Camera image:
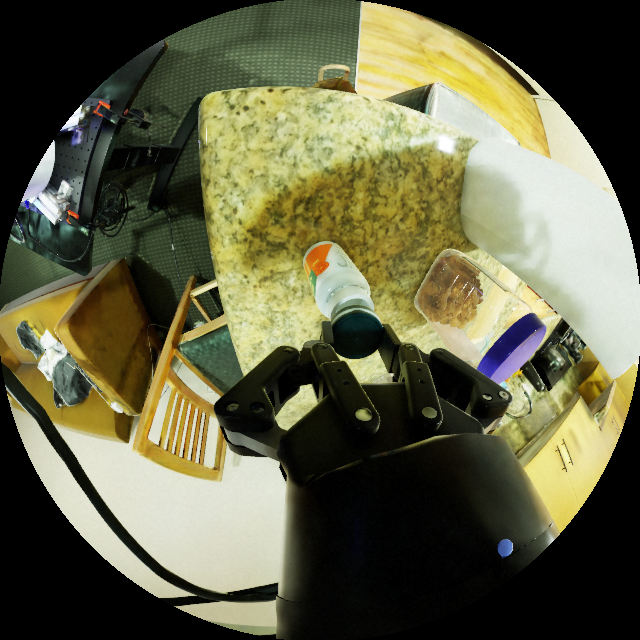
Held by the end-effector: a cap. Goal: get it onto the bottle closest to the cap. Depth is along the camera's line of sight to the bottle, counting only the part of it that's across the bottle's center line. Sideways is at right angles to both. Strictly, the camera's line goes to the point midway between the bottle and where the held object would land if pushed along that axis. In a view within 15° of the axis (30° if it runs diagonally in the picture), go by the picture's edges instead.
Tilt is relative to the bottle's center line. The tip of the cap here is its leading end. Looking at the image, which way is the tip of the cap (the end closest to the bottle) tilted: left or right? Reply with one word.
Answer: right

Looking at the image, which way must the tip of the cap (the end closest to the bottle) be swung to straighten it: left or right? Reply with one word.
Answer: left

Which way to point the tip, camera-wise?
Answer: Toward the camera.

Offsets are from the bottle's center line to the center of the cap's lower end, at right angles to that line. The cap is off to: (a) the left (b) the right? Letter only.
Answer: a

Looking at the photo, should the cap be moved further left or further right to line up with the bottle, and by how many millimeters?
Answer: Further right, 3.7 mm

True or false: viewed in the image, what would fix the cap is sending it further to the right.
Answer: True
